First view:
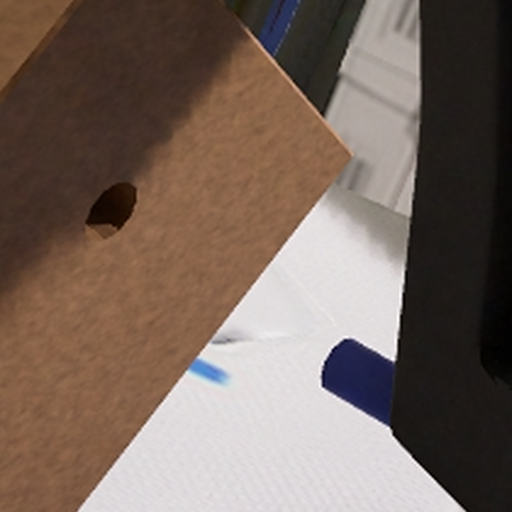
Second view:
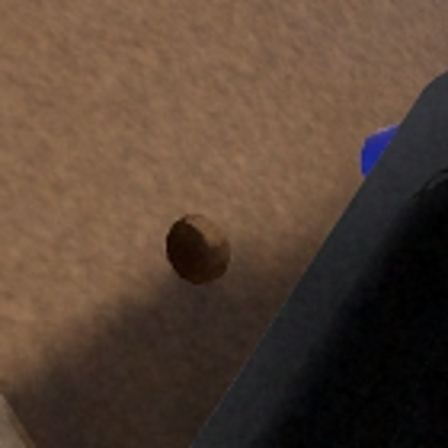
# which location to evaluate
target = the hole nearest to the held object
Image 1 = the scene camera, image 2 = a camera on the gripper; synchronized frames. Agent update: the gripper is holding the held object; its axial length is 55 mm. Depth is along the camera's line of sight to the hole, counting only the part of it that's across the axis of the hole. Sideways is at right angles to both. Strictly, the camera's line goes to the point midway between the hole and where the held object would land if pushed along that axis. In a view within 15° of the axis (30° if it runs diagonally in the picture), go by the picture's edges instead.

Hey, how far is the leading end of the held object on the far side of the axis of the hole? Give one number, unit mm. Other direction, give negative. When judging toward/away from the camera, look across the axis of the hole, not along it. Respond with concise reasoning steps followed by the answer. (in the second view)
The second view: leading end at (388, 164), hole at (198, 249)
The first view: leading end at (339, 364), hole at (111, 211)
Let g be the gap along the axis, d the offset away from the second view's camera, and s the offset downward in the second view
s ≈ 0.2 mm
In the second view it looks 17.2 mm out along the axis: 0.57 g + 0.82 d = 17.2
In the first view it looks 28.2 mm out along the axis: 0.85 g - 0.08 d - 0.53 s = 28.2
Solving: g = 33.1 mm, d = -2.0 mm
Answer: -2.0

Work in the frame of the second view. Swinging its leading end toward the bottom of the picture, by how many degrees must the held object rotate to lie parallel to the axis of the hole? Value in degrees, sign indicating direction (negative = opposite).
5

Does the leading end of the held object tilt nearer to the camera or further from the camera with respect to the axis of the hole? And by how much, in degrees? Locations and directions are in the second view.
6° further
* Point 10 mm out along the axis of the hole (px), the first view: (171, 258)
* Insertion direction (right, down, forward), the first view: [-0.64, -0.45, 0.62]
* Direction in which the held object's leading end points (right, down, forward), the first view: [-0.68, -0.32, 0.66]
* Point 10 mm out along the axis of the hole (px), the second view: (250, 225)
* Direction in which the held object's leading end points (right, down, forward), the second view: [-0.66, 0.19, 0.72]
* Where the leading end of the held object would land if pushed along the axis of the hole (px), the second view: (185, 258)
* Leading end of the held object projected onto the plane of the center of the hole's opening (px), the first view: (122, 197)

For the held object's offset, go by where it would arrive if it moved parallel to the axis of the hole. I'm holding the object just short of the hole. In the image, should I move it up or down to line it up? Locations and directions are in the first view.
down

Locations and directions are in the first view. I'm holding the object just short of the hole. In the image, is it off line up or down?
up
